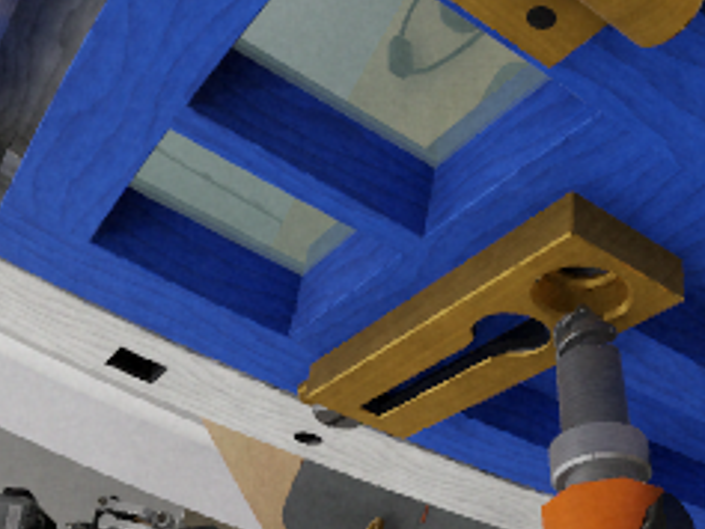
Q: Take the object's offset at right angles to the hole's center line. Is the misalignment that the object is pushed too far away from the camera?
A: Yes

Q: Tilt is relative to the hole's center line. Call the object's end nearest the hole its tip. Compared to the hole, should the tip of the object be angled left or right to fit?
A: Right.

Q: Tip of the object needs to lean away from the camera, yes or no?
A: No
